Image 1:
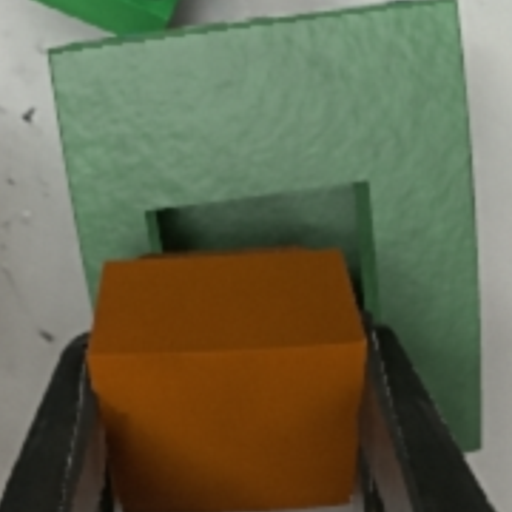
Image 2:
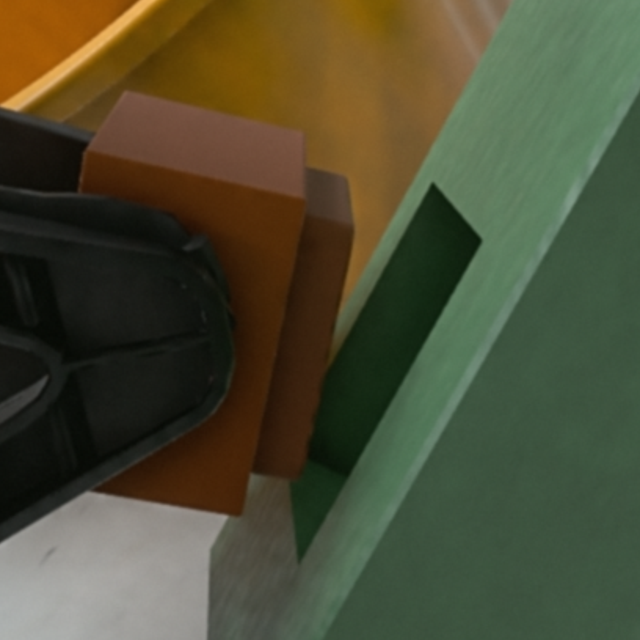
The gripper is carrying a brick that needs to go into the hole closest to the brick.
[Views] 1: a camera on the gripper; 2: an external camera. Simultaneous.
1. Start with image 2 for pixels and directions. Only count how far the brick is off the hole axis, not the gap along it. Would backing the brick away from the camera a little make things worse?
Yes

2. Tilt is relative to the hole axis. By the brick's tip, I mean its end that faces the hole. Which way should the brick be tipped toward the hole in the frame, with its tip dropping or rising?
dropping

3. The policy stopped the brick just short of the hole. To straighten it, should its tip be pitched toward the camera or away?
Its tip should be pitched away from the camera.

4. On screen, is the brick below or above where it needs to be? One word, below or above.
above

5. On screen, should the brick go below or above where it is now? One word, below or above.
below
